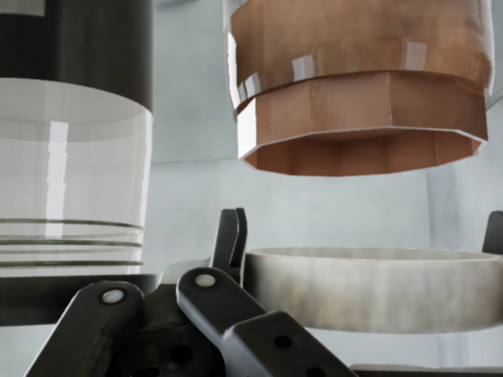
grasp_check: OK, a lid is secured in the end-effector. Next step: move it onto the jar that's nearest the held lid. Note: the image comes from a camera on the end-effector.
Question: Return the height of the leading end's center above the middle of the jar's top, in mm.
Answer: 26

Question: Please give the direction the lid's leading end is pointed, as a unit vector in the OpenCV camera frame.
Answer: [0.01, -1.00, 0.06]

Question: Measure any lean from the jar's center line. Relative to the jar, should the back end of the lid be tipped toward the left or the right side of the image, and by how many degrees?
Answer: Toward the right side, 3 degrees

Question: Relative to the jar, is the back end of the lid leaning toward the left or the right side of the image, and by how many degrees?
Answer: Toward the left side, 3 degrees

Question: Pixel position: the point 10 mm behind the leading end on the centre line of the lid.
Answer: (367, 287)

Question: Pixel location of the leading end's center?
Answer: (367, 252)

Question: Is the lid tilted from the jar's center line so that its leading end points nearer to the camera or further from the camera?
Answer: nearer

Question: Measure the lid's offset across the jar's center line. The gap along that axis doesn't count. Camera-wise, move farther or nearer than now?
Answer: Nearer

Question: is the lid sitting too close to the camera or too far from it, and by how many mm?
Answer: too far from the camera, 5 mm

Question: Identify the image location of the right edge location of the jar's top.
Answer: (484, 149)

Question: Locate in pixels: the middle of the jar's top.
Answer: (358, 157)

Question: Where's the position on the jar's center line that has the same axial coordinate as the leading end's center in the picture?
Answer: (363, 251)

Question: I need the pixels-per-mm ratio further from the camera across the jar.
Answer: 0.7

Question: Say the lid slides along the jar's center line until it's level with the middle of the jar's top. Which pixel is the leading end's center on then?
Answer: (362, 160)

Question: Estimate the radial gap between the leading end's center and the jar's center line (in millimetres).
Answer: 5
